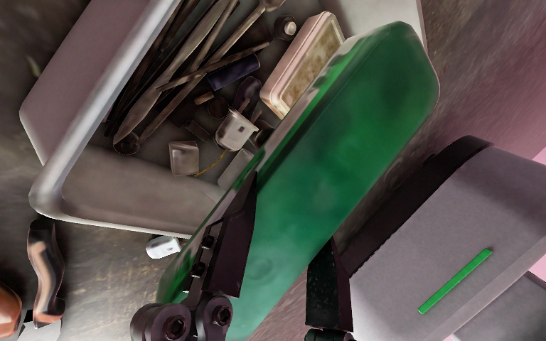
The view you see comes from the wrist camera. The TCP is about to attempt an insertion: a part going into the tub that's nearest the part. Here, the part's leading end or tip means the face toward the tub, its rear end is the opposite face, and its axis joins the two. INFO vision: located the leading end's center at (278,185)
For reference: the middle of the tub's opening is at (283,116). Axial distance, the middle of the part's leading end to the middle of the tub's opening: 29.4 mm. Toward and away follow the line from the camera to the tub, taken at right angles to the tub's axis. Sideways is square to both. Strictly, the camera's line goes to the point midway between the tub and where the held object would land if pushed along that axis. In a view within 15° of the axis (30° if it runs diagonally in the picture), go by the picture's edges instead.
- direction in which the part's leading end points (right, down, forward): [-0.32, -0.34, 0.89]
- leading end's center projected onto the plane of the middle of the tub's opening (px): (260,163)
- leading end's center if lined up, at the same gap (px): (307,133)
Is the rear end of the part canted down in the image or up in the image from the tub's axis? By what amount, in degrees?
up, 3.1 degrees
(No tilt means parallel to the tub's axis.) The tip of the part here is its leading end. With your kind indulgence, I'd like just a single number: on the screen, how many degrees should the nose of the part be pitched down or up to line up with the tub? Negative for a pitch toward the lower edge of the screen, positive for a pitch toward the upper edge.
+3.1°
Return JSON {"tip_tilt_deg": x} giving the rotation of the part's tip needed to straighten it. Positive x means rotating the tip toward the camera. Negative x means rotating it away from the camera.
{"tip_tilt_deg": 18.1}
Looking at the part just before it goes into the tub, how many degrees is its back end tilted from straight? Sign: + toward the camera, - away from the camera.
+18.1°
